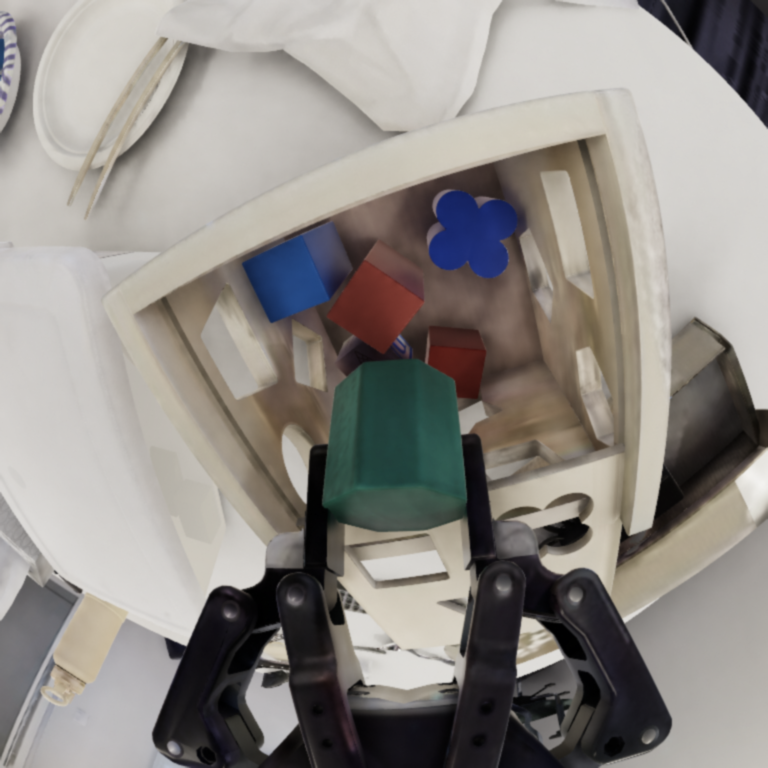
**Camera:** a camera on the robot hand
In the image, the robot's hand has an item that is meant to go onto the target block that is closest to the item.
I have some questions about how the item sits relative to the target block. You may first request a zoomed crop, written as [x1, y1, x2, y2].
[130, 150, 570, 590]
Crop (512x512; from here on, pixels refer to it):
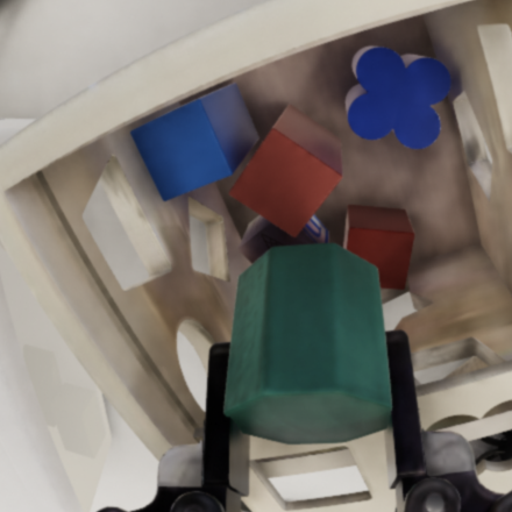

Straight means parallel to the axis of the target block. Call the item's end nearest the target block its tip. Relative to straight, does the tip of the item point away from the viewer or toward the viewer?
toward

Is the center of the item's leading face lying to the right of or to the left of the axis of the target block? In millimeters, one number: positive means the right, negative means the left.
14.4

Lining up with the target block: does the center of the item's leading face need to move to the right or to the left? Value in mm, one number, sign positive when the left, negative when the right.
14.4
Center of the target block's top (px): (284, 185)
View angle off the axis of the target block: 19.5°
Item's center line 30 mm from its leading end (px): (309, 386)
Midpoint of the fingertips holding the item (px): (309, 346)
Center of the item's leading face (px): (309, 288)
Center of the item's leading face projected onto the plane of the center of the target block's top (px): (316, 231)

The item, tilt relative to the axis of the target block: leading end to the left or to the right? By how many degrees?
Left, 7.6°

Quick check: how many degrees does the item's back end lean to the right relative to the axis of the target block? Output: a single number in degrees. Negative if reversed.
7.6
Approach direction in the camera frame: [0.09, -0.49, 0.87]

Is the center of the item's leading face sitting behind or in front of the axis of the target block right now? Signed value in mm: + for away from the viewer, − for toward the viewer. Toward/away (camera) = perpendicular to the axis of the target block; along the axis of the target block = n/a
14.6
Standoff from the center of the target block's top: 39.1 mm

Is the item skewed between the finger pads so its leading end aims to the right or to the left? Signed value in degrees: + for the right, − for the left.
2.2
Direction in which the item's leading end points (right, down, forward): [0.02, -0.79, 0.62]
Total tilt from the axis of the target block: 22.6°
